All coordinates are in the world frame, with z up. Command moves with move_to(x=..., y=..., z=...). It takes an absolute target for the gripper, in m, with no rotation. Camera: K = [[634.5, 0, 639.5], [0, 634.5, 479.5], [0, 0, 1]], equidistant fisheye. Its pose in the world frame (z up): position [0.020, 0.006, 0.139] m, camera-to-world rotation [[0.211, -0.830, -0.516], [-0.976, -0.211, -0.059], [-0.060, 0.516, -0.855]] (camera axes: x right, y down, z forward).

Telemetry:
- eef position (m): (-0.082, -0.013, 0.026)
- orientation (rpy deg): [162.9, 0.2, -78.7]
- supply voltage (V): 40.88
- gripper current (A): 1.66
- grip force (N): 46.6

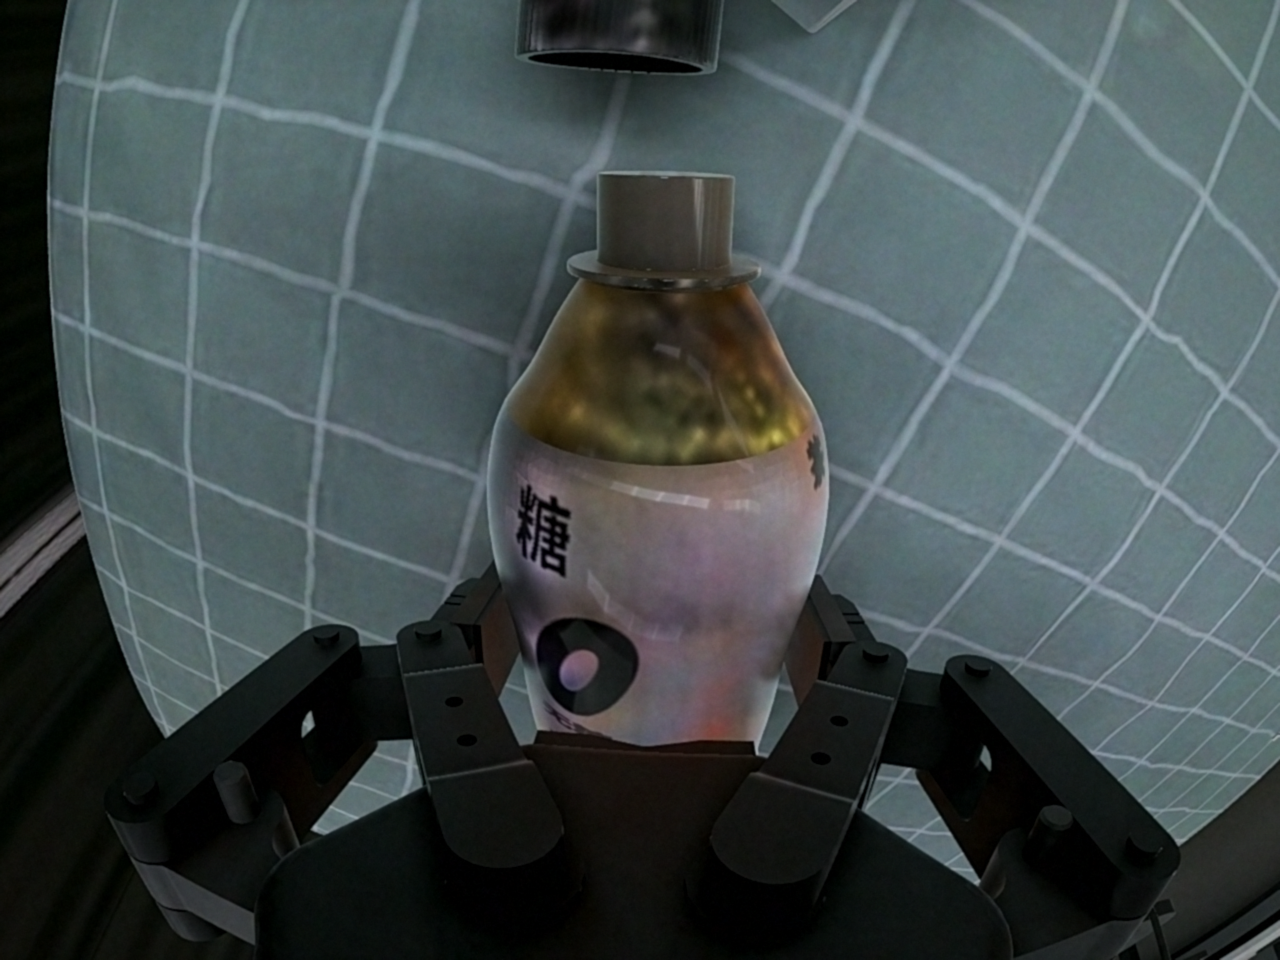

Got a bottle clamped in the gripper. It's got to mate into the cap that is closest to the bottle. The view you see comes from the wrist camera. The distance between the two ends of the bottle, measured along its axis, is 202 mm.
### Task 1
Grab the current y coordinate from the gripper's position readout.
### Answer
-0.013 m
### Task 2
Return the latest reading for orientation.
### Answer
[162.9, 0.2, -78.7]
